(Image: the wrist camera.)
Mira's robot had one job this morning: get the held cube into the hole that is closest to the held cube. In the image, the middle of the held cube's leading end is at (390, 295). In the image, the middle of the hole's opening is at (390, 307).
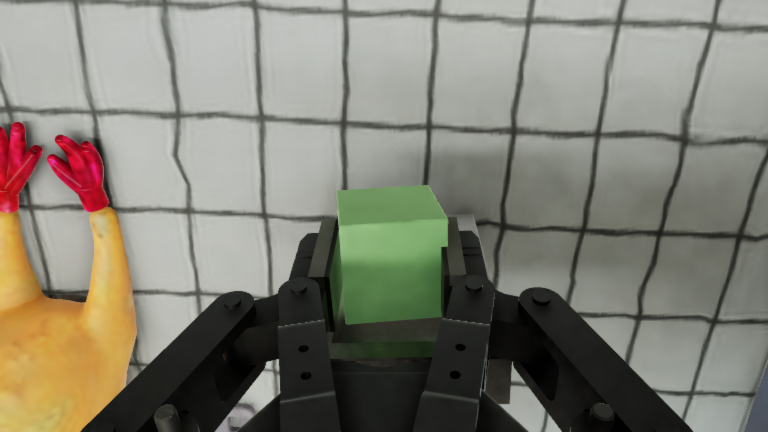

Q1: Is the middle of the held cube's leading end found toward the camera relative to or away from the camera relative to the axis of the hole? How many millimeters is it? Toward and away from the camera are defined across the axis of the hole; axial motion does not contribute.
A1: Away, 3.9 mm

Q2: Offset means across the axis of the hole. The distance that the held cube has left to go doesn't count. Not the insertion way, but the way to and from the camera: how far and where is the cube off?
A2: 3.9 mm too far from the camera

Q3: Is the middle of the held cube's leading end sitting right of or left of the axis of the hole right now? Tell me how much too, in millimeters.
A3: Right, 0.2 mm

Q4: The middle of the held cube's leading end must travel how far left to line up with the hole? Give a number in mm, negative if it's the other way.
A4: +0.2

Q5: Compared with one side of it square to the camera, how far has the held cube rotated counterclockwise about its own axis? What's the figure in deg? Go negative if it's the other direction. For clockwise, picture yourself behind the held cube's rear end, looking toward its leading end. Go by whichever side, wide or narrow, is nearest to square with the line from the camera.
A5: +5

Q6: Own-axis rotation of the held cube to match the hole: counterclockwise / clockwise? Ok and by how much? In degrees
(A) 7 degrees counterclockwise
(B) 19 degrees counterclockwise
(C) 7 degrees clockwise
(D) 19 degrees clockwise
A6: C

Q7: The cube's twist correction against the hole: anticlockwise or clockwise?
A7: The twist correction is clockwise.

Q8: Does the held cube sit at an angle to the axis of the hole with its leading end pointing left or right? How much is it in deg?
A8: Left, 1 degree

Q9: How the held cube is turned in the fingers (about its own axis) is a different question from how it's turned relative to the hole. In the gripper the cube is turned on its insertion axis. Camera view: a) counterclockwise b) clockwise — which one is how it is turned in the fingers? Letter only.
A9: a

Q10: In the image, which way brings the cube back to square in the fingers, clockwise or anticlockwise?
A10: clockwise

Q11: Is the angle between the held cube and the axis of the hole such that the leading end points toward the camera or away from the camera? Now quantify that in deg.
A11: Toward, 4 degrees

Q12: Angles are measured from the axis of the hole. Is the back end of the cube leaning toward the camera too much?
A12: No

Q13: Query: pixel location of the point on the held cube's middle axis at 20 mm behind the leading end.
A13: (389, 244)

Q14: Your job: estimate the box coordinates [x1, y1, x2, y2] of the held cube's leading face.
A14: [341, 270, 447, 325]

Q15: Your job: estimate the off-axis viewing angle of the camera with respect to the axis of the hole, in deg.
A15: 57 degrees

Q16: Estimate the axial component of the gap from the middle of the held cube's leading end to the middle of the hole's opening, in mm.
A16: 2.7 mm

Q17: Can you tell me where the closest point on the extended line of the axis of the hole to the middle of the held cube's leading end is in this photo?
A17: (390, 301)

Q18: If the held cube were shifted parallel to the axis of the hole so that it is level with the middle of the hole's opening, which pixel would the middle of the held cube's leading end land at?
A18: (391, 301)
